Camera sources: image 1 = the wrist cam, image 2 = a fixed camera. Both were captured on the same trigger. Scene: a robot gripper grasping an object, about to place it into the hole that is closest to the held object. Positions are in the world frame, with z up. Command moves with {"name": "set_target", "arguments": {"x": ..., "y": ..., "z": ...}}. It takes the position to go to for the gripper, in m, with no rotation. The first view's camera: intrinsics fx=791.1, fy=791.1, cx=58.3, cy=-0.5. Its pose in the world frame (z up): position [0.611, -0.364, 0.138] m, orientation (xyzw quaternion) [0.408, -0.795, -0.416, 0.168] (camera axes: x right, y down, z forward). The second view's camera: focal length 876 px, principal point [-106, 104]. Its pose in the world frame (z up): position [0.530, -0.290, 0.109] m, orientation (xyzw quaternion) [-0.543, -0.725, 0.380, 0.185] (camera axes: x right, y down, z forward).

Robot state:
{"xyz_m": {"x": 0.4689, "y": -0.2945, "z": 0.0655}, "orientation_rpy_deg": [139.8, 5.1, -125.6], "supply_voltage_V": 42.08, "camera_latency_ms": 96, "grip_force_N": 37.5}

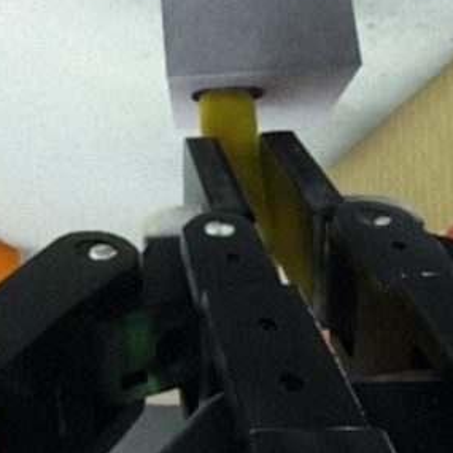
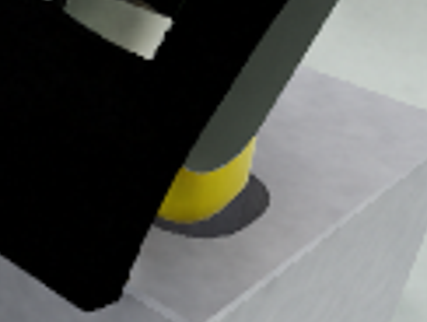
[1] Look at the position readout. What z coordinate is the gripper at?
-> 0.0655 m
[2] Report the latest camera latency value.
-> 96 ms
